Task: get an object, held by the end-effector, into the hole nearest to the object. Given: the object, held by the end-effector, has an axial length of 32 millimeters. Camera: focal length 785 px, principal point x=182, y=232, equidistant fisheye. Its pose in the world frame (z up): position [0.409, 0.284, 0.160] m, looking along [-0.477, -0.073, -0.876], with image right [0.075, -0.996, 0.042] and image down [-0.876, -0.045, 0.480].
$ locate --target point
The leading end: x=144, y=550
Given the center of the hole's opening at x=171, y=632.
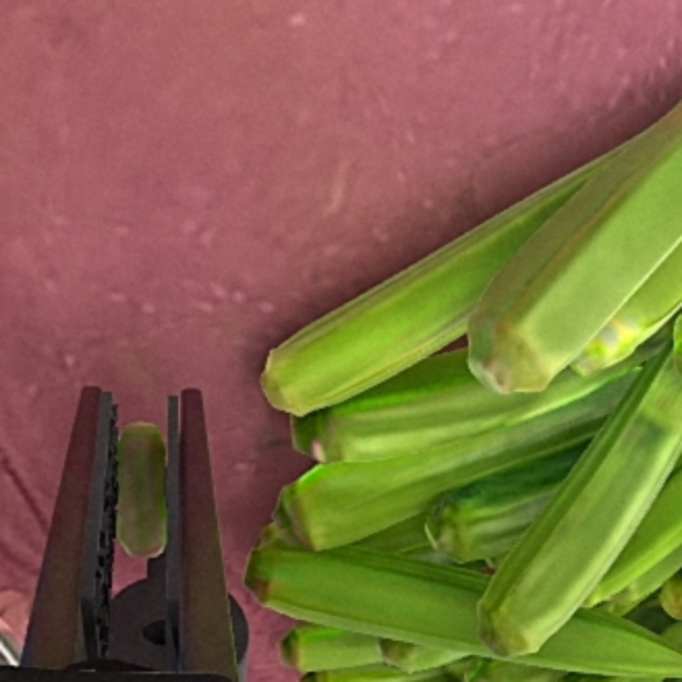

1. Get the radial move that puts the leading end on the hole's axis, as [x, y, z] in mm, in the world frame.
[0.5, -4.8, 7.5]

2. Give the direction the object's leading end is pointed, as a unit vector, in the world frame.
[-0.97, -0.11, 0.22]

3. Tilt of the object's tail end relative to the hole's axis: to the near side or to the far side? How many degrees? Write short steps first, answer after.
If it were straight, the object would be seen about 38° from end-on
It's seen about 51° from end-on
Its tail end leans 51 - 38 = 13° to the far side, so its leading end points to the near side
Answer: far side, 13 degrees

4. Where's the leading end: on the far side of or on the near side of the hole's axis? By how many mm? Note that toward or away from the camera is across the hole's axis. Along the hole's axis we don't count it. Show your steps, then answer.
Leading end at x=144, y=550, hole at x=171, y=632
Gap along the axis ≈ 23.0 mm
Pushed straight in, it lands at x=150, y=607
Its miss has a component of 26.2 px to the far side
Scale that way ≈ 3.41 px/mm
Offset = 26.2 / 3.41 = 7.7 mm
Answer: far side, 7.7 mm

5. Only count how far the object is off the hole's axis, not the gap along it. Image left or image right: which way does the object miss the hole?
Image left

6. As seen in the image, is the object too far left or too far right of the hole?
Too far left

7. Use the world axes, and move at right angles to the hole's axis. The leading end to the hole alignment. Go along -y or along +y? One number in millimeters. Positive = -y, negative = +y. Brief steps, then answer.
Move right ≈ 4.5 mm, along [0.10, -0.99, -0.05]
Move to the far side ≈ -7.7 mm, along [0.00, 0.05, -1.00]
y: 4.5 × -0.99 + -7.7 × 0.05 = -4.8 mm
Answer: +4.8
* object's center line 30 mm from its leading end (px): x=135, y=435
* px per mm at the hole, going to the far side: 3.5
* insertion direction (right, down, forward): [0.03, 0.88, 0.48]
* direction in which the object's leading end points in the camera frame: [0.04, 0.96, 0.28]
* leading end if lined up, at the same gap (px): x=168, y=576
